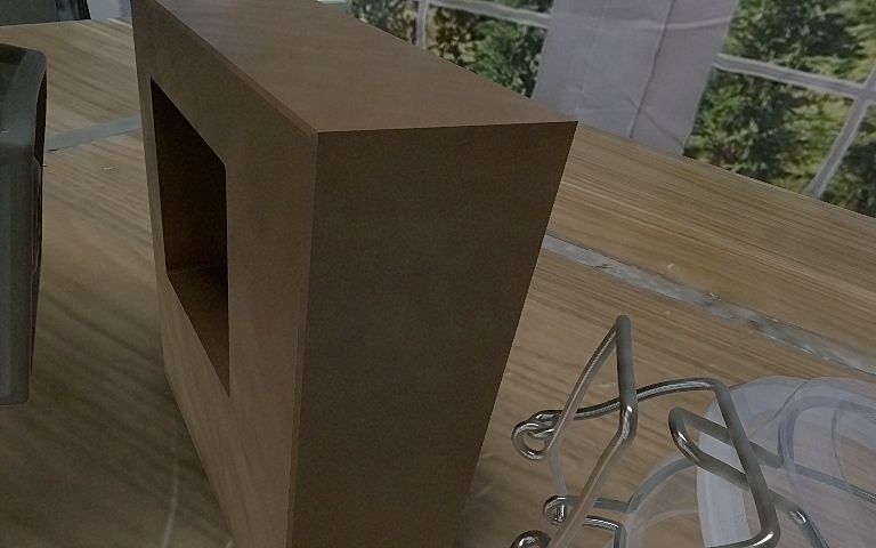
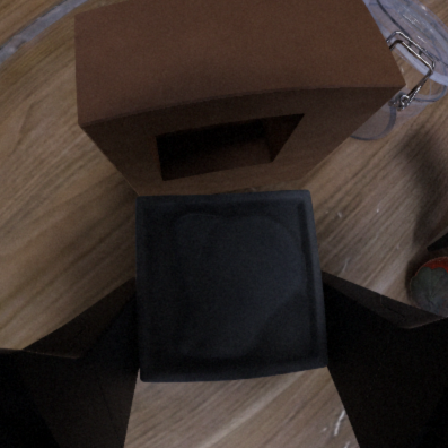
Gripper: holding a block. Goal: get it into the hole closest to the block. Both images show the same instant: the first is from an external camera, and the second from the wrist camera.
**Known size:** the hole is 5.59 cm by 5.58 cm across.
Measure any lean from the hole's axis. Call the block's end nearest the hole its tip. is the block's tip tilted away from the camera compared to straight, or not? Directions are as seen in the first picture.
no

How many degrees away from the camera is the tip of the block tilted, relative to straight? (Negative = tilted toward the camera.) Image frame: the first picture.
-2°

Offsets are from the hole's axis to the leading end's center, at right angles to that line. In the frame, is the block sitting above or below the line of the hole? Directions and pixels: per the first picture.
Above

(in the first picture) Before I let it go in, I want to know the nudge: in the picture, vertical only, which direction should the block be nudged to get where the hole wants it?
Down

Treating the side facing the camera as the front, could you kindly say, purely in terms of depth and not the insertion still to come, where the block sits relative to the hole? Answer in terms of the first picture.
Behind it

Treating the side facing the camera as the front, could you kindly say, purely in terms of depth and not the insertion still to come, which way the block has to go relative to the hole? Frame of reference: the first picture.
Toward the front

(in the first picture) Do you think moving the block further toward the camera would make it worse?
No

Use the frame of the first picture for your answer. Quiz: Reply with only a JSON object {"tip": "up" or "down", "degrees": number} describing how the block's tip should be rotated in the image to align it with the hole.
{"tip": "up", "degrees": 12}

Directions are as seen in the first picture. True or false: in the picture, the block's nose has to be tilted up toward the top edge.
True
